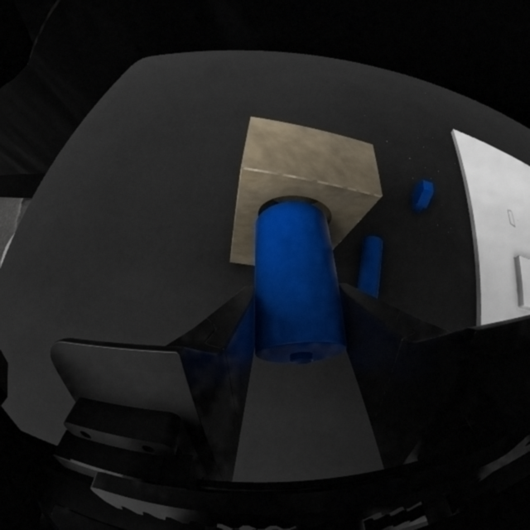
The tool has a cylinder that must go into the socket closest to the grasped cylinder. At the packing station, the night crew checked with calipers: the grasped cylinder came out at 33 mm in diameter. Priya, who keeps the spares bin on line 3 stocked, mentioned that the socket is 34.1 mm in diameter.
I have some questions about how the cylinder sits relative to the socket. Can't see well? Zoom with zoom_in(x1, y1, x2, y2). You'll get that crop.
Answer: zoom_in(170, 190, 460, 480)
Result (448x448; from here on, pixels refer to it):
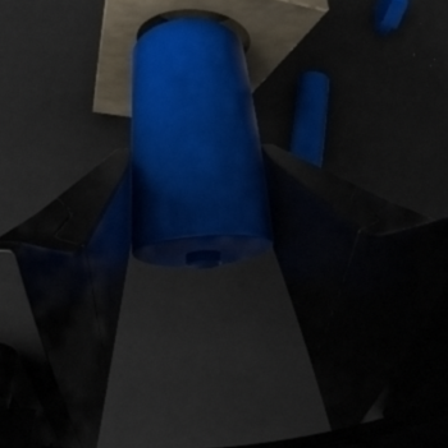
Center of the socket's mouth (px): [193, 42]
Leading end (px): [187, 55]
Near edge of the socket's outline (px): [194, 9]
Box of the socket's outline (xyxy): [136, 9, 250, 69]
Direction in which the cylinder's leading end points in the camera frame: [-0.02, -0.86, 0.52]
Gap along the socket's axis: 4 mm
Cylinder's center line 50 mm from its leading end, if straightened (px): [176, 227]
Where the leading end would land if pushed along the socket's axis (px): [188, 43]

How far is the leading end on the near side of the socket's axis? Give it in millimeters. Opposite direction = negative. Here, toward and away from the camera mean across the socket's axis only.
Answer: 0

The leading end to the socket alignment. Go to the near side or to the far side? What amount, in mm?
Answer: 0 mm

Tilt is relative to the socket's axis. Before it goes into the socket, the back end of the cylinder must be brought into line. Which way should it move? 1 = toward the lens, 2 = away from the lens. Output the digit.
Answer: 2

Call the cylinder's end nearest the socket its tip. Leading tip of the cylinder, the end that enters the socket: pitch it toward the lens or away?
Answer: Toward the lens

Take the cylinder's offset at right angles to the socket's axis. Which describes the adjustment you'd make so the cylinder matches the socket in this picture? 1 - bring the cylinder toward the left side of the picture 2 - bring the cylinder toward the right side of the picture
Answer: 2

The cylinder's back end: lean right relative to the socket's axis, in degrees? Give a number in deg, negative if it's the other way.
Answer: 6.6

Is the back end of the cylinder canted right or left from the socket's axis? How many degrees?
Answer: Right, 6.6°
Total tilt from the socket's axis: 11.7°
